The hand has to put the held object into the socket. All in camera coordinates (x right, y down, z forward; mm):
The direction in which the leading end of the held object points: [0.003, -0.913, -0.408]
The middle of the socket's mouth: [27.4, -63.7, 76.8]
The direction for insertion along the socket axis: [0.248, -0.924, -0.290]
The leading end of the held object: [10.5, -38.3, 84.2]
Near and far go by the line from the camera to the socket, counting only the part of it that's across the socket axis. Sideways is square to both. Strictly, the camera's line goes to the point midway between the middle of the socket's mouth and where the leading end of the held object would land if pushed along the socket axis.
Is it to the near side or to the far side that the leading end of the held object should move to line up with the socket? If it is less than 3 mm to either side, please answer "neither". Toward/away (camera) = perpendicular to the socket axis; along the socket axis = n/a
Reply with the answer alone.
neither
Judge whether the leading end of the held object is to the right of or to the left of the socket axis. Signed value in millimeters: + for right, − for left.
-9.7
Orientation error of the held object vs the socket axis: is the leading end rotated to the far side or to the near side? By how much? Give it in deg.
9° to the near side
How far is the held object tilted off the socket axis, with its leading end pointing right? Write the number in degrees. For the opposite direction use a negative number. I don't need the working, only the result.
-13
